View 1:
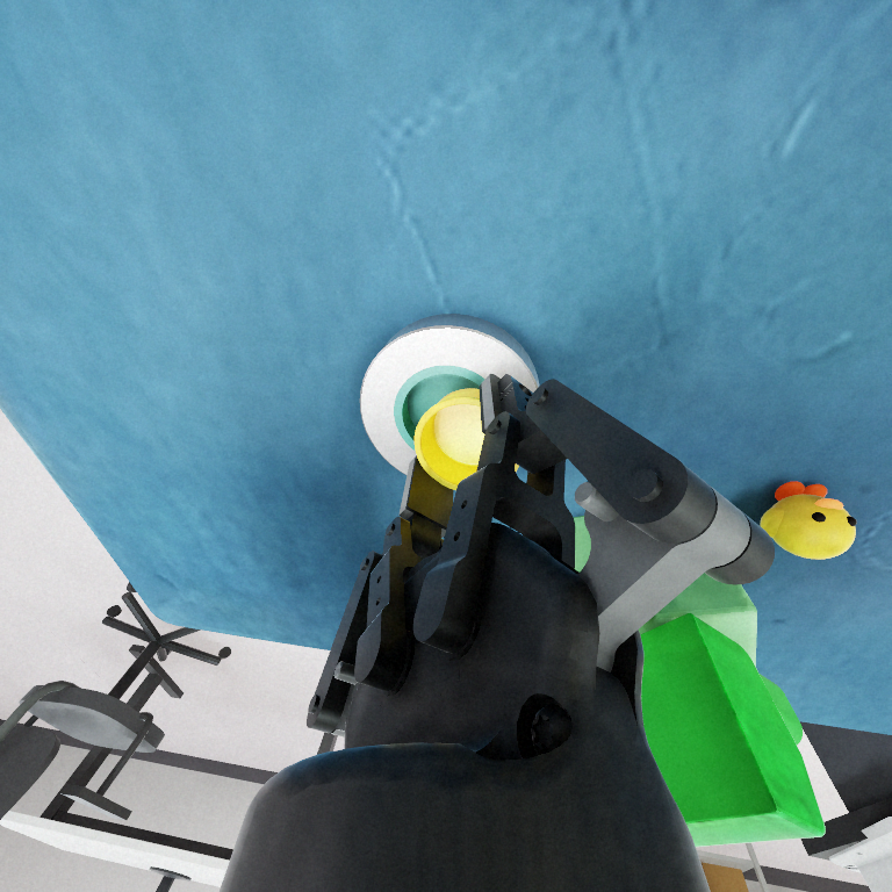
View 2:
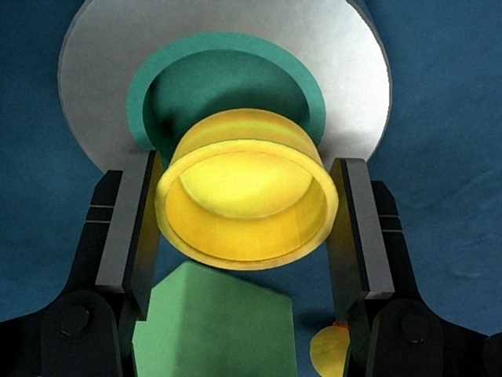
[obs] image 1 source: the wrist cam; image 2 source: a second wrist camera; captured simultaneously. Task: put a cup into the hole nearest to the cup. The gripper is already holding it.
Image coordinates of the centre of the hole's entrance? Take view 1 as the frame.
[448, 418]
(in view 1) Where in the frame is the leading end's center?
[473, 429]
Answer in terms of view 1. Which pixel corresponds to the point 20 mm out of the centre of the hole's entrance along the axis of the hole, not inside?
[442, 440]
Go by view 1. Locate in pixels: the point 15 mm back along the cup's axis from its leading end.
[468, 444]
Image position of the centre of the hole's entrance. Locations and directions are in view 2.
[226, 126]
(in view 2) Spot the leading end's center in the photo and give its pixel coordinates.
[246, 168]
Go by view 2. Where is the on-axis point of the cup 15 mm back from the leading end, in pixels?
[246, 206]
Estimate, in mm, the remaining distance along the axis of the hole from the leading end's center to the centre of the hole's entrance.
5.4 mm
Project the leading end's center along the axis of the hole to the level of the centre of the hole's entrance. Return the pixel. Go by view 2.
[246, 155]
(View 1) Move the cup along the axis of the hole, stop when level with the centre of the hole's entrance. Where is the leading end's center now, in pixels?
[473, 423]
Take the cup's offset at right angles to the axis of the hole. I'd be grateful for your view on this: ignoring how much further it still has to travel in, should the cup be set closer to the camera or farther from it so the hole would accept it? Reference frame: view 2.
closer
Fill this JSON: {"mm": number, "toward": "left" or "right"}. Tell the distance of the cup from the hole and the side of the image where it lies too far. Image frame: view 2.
{"mm": 6.1, "toward": "right"}
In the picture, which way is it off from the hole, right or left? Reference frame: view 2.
right
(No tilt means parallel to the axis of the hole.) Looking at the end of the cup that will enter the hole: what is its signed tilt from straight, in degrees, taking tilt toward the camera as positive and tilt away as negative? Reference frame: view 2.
-5°
